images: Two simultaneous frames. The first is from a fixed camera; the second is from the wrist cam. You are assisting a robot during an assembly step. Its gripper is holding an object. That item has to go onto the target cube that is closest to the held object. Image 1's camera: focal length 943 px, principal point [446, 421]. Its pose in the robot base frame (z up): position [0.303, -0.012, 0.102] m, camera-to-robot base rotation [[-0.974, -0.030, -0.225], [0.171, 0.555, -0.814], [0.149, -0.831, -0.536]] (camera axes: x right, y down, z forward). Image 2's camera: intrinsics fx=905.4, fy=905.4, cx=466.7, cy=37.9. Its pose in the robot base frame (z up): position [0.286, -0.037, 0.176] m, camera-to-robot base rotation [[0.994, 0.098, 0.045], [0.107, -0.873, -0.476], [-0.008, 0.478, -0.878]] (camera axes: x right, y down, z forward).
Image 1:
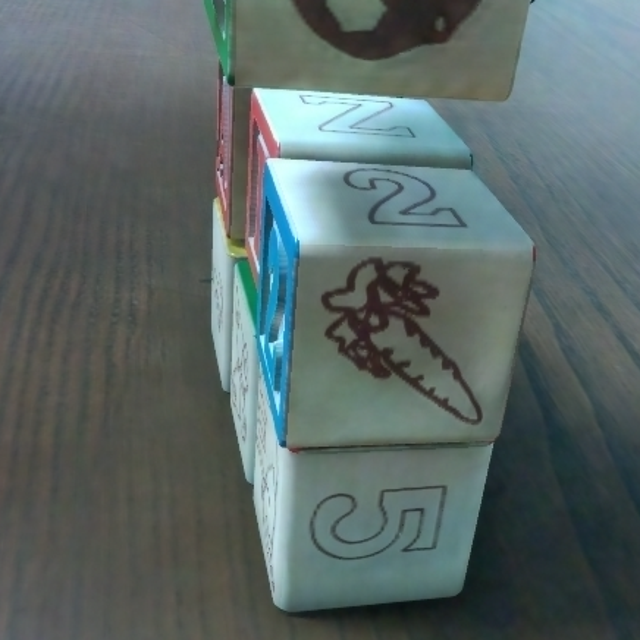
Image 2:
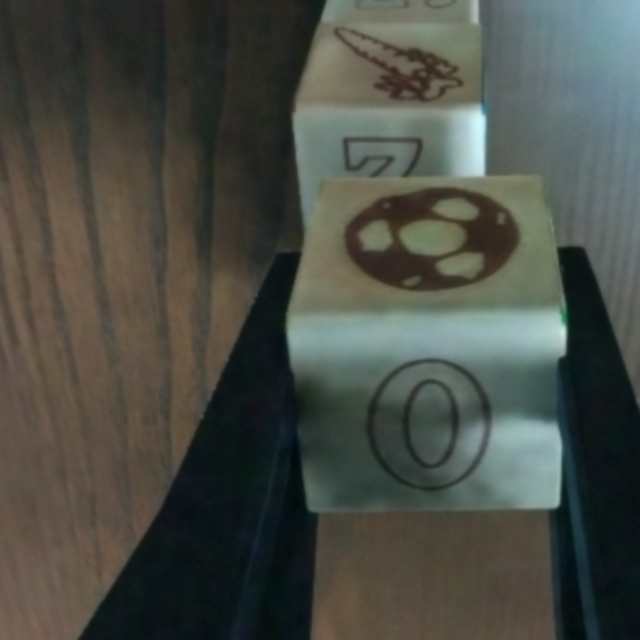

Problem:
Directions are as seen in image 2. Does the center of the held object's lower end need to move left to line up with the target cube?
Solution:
yes
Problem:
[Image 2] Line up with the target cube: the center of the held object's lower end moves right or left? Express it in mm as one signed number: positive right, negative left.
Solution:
-8
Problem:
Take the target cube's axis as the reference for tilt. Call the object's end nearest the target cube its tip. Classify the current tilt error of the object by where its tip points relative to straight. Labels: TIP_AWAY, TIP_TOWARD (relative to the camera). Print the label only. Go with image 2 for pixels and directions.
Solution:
TIP_AWAY
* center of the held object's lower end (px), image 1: [347, 53]
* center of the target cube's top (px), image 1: [394, 197]
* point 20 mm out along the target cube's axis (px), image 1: [414, 34]
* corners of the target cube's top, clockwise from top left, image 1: [263, 152], [472, 165], [541, 246], [292, 238]
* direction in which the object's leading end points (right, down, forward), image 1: [-0.16, 0.78, 0.61]
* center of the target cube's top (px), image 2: [391, 186]
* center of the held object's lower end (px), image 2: [435, 260]
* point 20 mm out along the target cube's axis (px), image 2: [379, 274]
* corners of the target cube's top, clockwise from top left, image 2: [289, 108], [487, 111], [484, 256], [304, 254]
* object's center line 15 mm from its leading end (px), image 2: [433, 333]
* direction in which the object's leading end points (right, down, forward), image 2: [-0.01, -0.40, 0.92]
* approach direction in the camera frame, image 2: [0.01, -0.48, 0.88]
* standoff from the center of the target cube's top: 17 mm
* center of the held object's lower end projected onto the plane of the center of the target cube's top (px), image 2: [439, 186]
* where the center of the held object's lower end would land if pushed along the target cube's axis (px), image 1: [334, 194]
